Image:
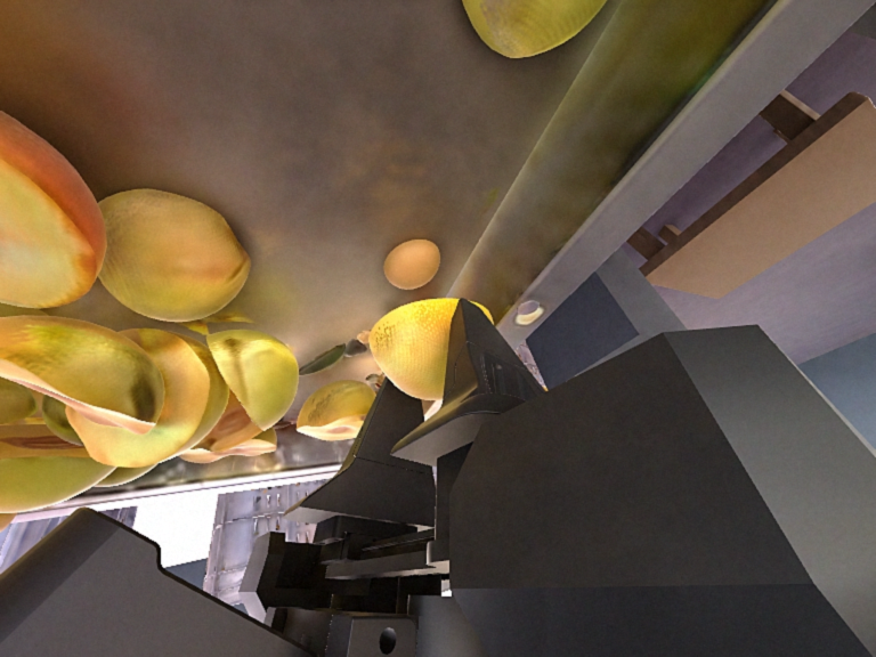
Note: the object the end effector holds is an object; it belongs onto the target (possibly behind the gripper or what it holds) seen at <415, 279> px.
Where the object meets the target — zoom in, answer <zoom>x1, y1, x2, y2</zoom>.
<zoom>330, 190, 550, 410</zoom>
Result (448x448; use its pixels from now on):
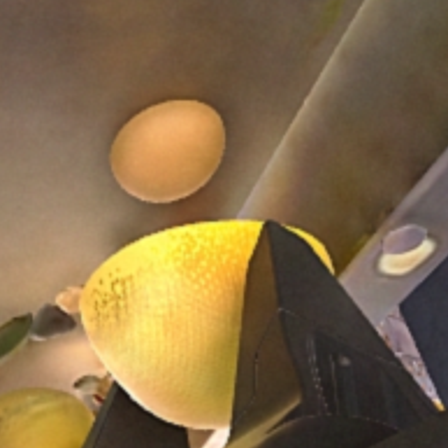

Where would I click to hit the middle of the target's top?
(175, 181)

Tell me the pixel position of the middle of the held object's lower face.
(212, 293)

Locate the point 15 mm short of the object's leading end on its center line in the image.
(228, 351)

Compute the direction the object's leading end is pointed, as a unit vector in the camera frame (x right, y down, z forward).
[-0.24, -0.84, 0.49]

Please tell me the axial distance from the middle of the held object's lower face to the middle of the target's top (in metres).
0.0346 m

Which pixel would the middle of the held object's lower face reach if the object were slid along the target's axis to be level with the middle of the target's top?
(183, 183)

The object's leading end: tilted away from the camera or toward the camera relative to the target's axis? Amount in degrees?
Toward, 4 deg

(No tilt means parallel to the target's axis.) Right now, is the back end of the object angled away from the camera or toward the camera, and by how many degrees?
Away from the camera, 4 degrees
